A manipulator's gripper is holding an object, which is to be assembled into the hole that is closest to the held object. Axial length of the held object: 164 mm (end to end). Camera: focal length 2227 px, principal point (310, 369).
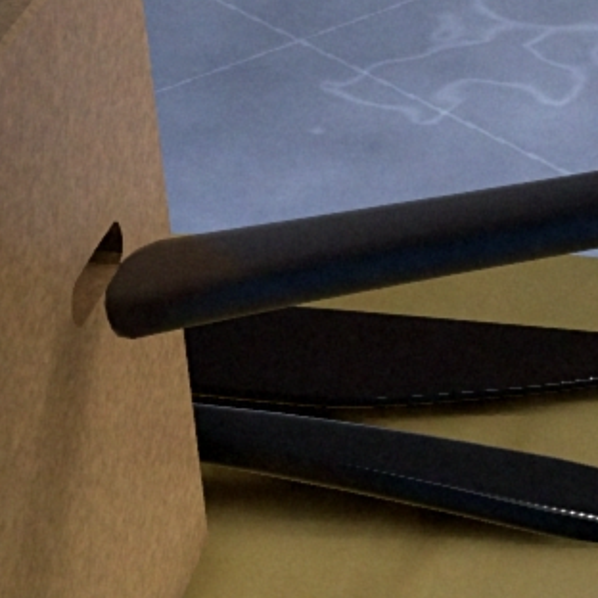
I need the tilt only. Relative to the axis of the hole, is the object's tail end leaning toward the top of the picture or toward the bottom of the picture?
Up

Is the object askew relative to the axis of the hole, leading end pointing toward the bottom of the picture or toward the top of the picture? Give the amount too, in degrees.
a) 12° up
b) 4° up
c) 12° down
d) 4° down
c

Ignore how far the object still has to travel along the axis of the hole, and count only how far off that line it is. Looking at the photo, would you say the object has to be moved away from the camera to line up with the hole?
Yes

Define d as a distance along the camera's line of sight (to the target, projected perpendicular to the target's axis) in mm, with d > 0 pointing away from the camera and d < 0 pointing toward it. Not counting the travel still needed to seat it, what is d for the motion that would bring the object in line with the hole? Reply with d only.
4.8

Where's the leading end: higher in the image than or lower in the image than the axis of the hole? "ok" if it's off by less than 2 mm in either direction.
ok

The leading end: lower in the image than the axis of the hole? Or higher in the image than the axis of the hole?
Lower

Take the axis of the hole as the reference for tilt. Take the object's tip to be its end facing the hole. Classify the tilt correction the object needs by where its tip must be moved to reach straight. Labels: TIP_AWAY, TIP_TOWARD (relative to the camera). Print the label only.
TIP_TOWARD

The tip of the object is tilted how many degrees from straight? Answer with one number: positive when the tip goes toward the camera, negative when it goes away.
-7°

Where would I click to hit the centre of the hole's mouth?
(97, 273)

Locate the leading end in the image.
(121, 292)

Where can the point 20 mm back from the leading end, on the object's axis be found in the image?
(333, 256)

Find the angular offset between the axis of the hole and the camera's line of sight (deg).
71

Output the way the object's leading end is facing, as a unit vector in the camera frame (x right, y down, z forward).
[-0.93, 0.14, 0.35]

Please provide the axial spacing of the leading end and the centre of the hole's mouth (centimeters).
0.39

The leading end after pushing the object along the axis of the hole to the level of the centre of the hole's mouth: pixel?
(79, 290)

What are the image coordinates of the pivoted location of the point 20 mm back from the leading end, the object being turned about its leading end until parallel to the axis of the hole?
(343, 305)
